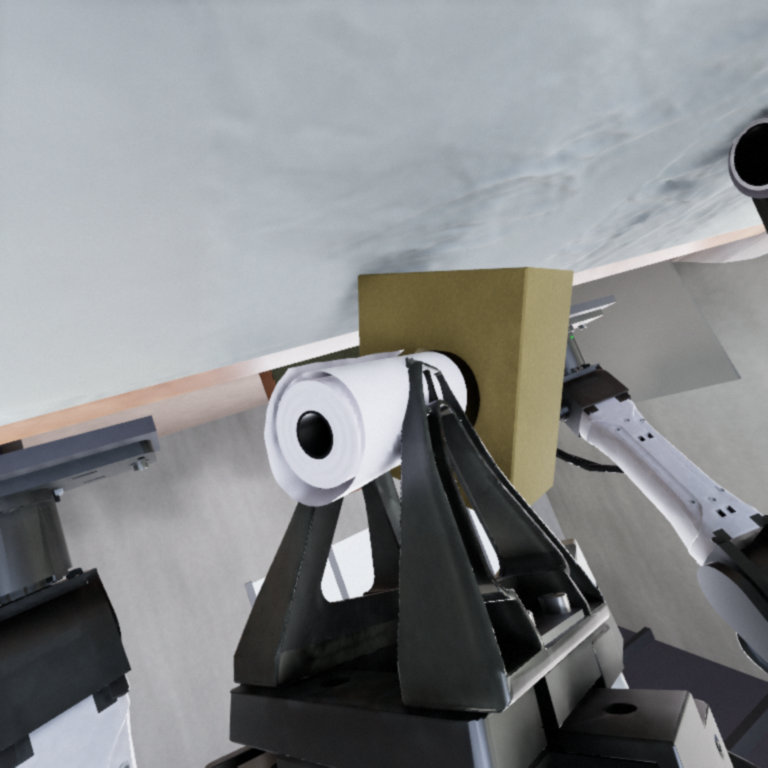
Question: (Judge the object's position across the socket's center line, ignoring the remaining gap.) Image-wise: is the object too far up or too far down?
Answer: Too far up

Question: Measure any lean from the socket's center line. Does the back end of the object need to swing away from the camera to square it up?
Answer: Yes
